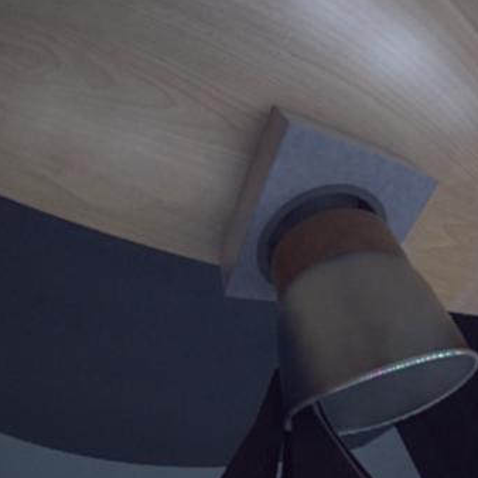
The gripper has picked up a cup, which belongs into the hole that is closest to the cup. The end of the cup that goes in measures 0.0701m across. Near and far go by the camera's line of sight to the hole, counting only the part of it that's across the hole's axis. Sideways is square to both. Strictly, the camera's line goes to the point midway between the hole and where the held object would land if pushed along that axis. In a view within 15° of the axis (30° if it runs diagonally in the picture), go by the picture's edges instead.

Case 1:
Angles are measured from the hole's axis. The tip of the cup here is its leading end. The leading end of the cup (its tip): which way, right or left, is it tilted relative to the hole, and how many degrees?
Right, 7°

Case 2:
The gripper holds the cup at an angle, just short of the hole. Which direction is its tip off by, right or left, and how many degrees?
Right, 7 degrees
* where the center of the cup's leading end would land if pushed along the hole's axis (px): [323, 240]
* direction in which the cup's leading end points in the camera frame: [-0.19, -0.60, 0.78]

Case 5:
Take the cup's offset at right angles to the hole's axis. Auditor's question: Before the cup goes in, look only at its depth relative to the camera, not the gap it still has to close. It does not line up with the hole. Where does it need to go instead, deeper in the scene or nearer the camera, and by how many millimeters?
Deeper in the scene, 6 mm
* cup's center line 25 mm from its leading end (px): [347, 295]
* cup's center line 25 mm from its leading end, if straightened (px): [353, 293]
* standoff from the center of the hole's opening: 19 mm
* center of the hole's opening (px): [326, 246]
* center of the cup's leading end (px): [335, 260]
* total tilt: 7 deg
